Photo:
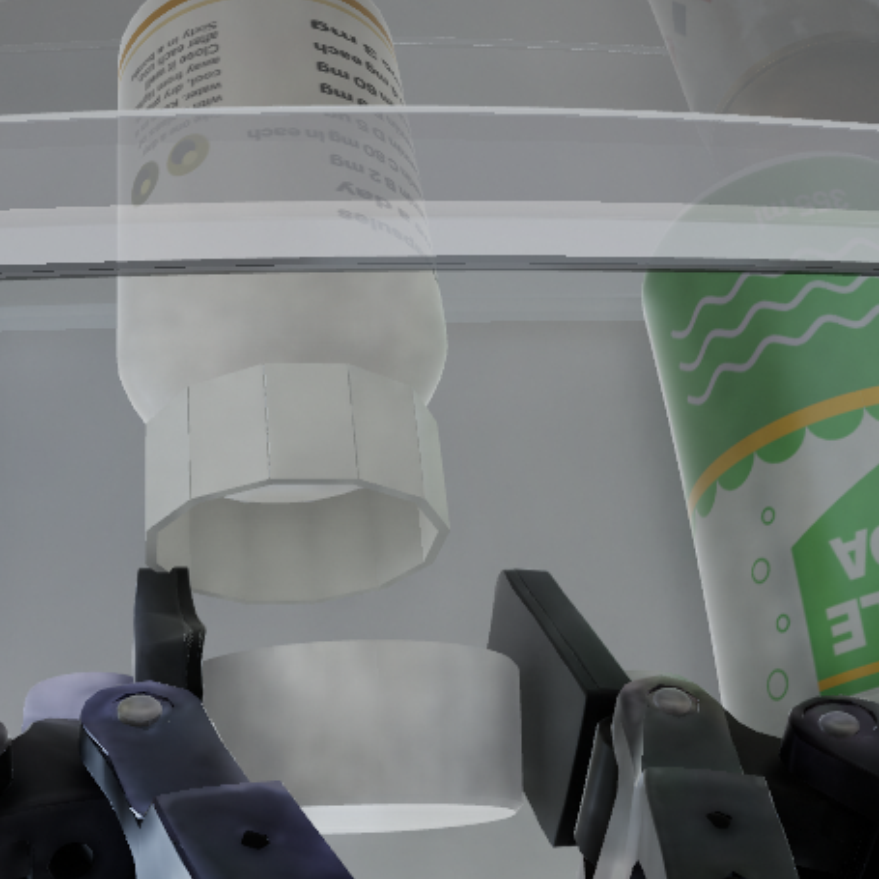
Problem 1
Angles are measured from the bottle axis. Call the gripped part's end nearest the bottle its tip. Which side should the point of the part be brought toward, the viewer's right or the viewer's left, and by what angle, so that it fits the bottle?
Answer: The viewer's left, 2°
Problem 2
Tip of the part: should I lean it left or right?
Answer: Left.
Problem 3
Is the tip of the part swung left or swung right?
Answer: It's swung right.
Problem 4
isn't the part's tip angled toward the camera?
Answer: yes
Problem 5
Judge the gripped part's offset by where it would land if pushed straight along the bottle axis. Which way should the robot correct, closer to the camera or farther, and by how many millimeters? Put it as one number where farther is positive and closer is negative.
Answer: -13.8 mm
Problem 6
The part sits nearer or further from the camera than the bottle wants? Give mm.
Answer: Further, 13.8 mm.
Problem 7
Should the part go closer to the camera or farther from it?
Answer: Closer
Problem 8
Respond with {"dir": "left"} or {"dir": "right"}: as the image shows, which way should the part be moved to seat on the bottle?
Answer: {"dir": "left"}
